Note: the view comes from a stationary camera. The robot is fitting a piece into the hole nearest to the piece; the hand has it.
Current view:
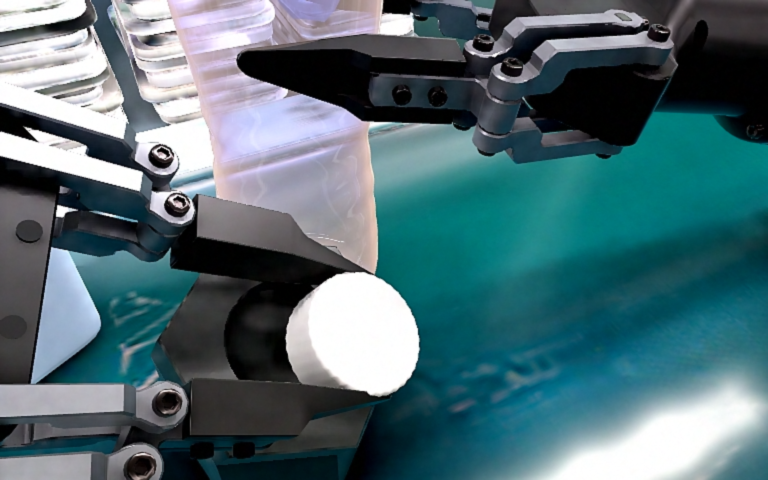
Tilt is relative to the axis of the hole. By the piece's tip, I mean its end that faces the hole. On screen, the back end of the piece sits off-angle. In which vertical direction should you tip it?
Down

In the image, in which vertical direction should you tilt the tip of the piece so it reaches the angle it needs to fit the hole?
Up

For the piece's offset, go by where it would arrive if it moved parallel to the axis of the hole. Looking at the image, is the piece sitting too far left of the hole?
No

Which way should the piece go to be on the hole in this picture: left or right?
left

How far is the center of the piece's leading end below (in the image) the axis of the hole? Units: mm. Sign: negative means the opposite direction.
+2.5

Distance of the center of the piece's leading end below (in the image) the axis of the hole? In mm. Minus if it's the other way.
+2.5

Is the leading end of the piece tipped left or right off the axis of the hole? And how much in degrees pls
7.6 degrees left
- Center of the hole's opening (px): (289,339)
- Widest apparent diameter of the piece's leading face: 124 px
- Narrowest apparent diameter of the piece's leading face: 103 px
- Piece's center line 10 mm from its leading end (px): (358,335)
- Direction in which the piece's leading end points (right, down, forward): [-0.54, 0.41, 0.73]
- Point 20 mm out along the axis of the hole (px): (310,319)
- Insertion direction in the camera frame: [-0.43, 0.41, 0.80]
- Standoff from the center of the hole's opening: 8.4 mm
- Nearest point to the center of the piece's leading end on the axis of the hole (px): (297,331)
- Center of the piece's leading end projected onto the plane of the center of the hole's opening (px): (331,353)
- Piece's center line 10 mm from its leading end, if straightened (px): (354,336)
